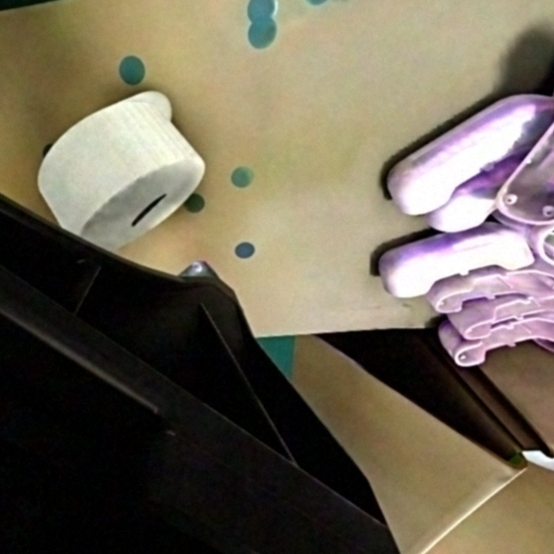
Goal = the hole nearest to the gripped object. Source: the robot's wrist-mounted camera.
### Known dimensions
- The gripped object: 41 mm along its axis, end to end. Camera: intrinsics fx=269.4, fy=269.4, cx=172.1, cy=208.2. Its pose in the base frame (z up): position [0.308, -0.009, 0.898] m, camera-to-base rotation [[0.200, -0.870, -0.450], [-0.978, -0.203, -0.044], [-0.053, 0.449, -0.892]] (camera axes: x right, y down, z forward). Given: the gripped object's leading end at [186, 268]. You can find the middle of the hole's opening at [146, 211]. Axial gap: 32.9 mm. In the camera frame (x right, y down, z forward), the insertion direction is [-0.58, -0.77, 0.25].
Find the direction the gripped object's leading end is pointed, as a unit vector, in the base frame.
[0.45, 0.72, -0.52]
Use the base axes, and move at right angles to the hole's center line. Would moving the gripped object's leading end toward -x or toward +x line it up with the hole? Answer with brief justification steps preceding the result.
Move to the right ≈ 0.4 mm, along [0.63, -0.68, -0.38]
Move further from the camera ≈ -3.7 mm, along [-0.64, -0.17, -0.75]
x: 0.4 × 0.63 + -3.7 × -0.64 = 2.6 mm
=> +x
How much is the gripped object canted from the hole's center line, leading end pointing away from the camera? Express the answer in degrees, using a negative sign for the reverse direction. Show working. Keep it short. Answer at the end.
If it were straight, the gripped object would be seen about 87° from end-on
It's seen about 88° from end-on
Its rear end leans 88 - 87 = 1° further from the camera, so its leading end points nearer to the camera
=> -1
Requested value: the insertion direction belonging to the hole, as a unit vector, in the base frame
[0.44, 0.72, -0.54]
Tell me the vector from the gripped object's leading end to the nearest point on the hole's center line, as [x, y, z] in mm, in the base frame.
[2.6, 0.3, 2.6]
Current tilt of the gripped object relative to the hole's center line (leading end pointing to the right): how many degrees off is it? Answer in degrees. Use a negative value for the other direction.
0
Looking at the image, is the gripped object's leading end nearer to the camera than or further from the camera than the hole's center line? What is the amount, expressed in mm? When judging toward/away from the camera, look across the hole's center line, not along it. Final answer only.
3.7 mm further
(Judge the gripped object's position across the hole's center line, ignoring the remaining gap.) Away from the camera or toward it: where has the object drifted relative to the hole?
Away from it
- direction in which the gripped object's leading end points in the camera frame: [-0.59, -0.77, 0.23]
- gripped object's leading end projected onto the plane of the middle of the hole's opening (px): [146, 213]
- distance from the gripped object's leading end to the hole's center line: 3.7 mm
